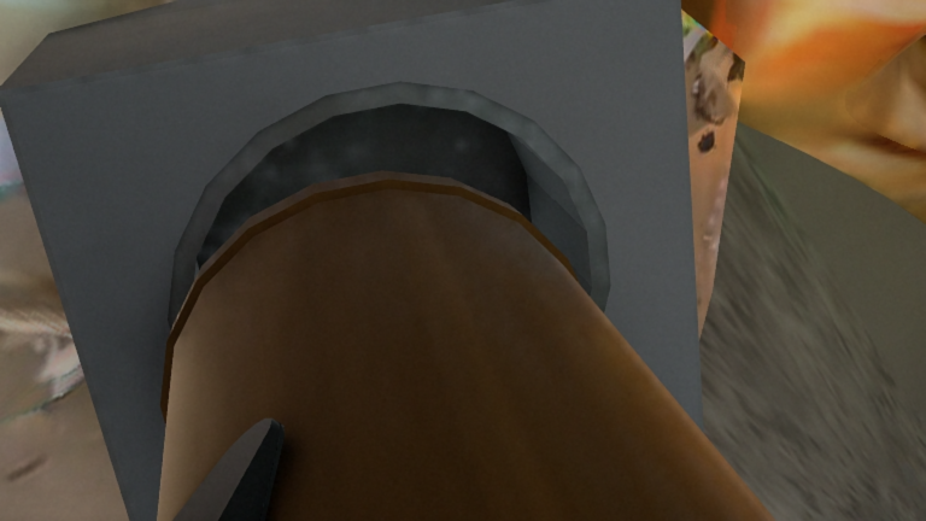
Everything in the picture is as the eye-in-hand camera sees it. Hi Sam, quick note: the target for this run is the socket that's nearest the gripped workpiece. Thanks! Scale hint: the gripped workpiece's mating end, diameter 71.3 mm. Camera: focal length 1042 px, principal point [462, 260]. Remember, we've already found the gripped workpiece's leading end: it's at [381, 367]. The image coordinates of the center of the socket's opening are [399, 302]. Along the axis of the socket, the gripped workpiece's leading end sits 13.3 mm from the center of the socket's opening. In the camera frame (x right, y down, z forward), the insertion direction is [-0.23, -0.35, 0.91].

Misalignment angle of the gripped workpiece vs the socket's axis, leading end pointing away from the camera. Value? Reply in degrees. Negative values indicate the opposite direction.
0
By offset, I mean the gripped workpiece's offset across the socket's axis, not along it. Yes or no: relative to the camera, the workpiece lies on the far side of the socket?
Yes
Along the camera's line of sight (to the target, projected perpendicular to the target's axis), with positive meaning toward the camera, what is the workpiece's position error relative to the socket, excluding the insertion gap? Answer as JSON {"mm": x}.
{"mm": -4}
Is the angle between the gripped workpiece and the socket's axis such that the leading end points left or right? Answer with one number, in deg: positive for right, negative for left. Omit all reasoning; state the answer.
1
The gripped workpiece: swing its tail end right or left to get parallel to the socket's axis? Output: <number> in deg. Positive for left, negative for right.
-1
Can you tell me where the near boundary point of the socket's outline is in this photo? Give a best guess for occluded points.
[327, 114]
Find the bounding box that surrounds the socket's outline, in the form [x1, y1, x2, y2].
[192, 105, 591, 475]
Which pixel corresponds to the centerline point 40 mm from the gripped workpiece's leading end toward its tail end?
[422, 501]
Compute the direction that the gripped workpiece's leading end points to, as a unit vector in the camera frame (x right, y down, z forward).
[-0.21, -0.36, 0.91]
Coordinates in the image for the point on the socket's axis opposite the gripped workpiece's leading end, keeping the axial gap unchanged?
[412, 332]
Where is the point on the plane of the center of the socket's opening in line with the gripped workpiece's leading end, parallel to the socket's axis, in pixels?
[370, 335]
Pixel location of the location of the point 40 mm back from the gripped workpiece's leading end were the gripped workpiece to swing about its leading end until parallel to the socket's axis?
[427, 498]
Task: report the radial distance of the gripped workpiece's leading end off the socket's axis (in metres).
0.008 m
